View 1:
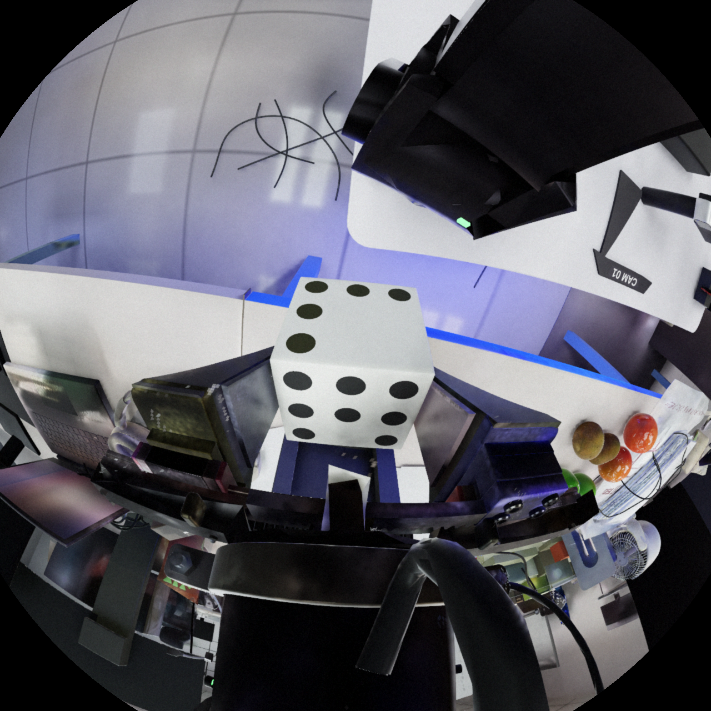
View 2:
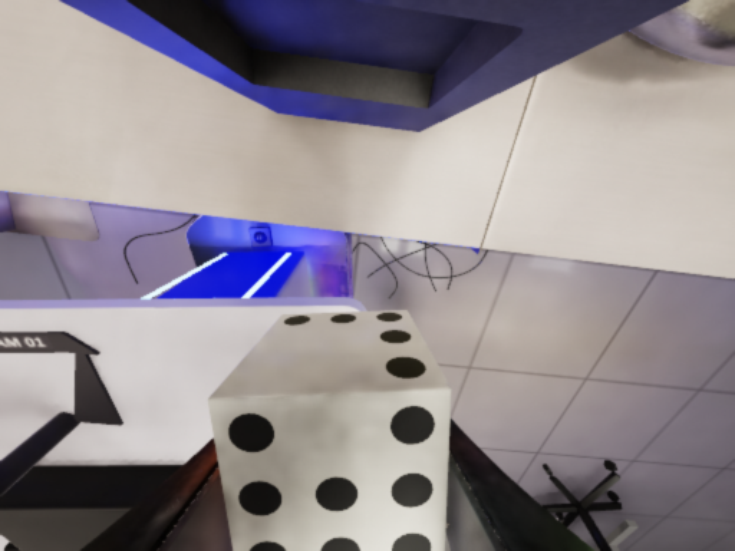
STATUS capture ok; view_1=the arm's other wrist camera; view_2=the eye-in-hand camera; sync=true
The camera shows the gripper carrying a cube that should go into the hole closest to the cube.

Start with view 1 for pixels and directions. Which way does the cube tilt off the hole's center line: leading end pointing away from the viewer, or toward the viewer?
Away
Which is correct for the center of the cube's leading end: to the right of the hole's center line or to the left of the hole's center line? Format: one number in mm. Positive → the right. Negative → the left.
-6.3
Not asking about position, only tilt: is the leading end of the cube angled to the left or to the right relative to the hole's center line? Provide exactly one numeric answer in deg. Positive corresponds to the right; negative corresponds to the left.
5
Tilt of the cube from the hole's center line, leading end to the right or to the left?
Right
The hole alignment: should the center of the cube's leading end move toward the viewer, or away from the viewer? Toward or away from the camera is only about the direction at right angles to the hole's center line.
Away
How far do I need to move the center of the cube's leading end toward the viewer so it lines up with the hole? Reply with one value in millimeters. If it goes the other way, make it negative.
-10.1
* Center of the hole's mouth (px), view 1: (337, 469)
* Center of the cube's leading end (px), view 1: (347, 400)
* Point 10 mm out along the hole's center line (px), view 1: (339, 461)
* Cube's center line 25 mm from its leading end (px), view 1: (350, 369)
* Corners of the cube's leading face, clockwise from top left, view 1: (303, 358), (396, 366), (401, 450), (286, 440)
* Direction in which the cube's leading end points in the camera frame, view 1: [-0.08, 0.71, 0.70]
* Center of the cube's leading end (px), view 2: (339, 338)
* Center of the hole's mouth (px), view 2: (331, 68)
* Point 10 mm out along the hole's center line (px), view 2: (329, 115)
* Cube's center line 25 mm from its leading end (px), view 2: (343, 402)
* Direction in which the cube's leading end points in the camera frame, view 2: [-0.03, -0.98, -0.19]
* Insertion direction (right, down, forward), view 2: [0.11, -0.90, -0.42]
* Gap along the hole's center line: 76.3 mm
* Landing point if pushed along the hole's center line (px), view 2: (363, 60)
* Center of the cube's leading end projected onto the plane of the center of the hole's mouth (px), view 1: (325, 477)
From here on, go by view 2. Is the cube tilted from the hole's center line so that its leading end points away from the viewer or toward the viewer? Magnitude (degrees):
Away, 14°
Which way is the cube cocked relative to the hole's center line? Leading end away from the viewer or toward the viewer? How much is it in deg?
Away, 14°
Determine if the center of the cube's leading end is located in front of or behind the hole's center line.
In front
